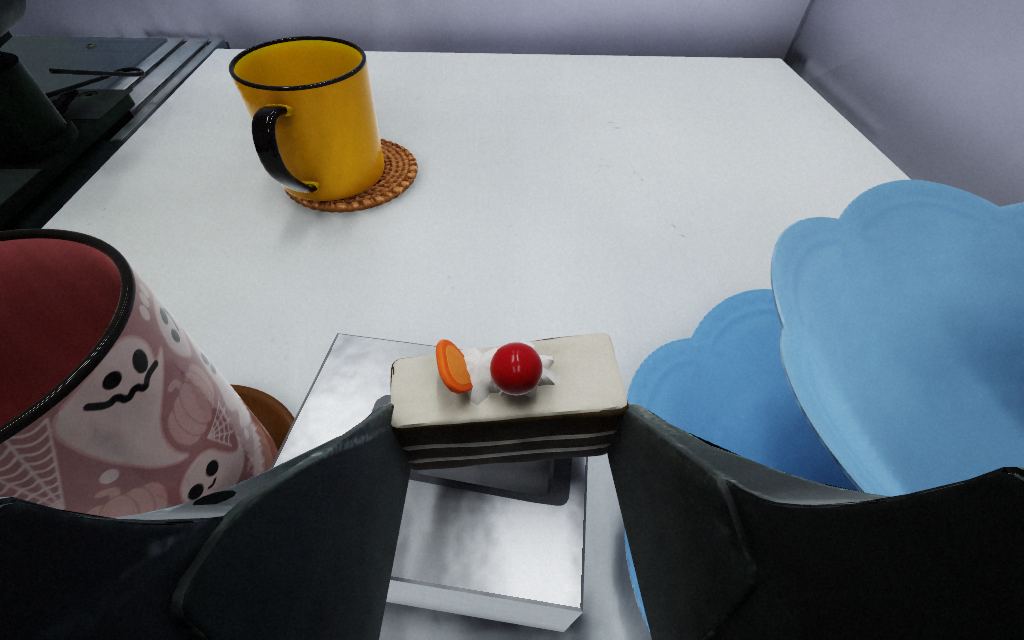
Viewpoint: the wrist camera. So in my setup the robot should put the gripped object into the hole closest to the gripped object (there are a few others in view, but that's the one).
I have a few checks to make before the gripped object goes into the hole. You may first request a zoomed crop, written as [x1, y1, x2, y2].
[280, 200, 720, 640]
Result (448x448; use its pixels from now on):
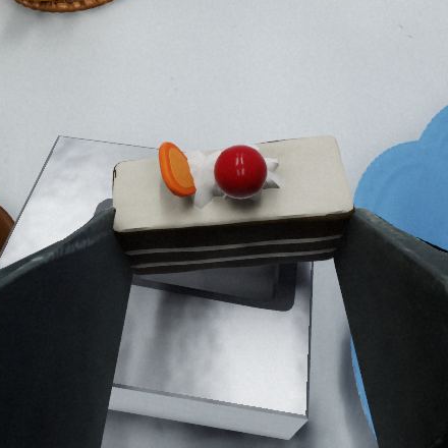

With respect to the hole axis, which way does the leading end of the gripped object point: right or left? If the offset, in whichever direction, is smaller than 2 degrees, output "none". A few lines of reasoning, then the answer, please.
Leading end at (230, 232)
50 mm back along its center line: (230, 153)
If it were straight, that would be at (234, 141)
The difference has a component of 4.3 px left
At about 3.98 px/mm, that's 4.3 / 3.98 = 1.1 mm
Its back end leans asin(1.1 / 50) = 1° that way, so its leading end points right
Answer: none

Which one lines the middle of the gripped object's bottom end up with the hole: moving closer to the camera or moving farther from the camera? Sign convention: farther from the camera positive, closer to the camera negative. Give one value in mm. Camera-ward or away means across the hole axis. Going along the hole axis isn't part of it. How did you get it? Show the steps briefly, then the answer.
Leading end at (230, 232), hole at (190, 249)
Gap along the axis ≈ 24.7 mm
Pushed straight in, it lands at (229, 262)
Its miss has a component of 15.6 px closer to the camera
Scale that way ≈ 2.5 px/mm
Offset = 15.6 / 2.5 = 6.2 mm
Answer: 6.2

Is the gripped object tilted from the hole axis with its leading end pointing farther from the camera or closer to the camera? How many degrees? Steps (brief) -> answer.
Leading end at (230, 232)
50 mm back along its center line: (230, 153)
If it were straight, that would be at (234, 141)
The difference has a component of 11.6 px closer to the camera
At about 3.2 px/mm, that's 11.6 / 3.2 = 3.6 mm
Its back end leans asin(3.6 / 50) = 4° that way, so its leading end points farther from the camera
Answer: 4 degrees farther

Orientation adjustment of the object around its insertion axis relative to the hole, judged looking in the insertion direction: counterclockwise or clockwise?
clockwise

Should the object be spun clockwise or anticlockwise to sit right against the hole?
clockwise
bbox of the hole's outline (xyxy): [89, 201, 283, 302]
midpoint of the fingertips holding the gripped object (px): (232, 196)
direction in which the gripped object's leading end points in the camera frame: [-0.01, 0.59, 0.81]
